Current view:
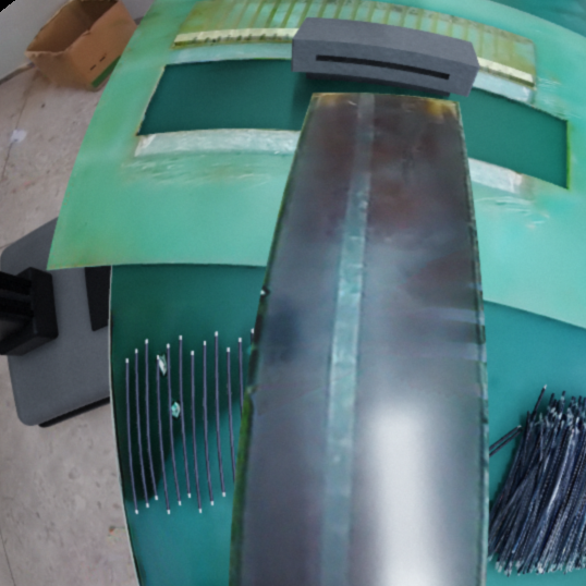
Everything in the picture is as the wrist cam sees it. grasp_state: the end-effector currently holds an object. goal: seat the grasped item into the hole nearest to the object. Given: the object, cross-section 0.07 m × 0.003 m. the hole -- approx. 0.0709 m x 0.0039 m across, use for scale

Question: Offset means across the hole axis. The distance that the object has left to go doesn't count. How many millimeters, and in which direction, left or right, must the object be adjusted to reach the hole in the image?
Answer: 3 mm, left
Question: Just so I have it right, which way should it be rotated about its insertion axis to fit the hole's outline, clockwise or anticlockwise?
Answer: Clockwise
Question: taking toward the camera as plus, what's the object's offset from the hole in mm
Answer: -5 mm
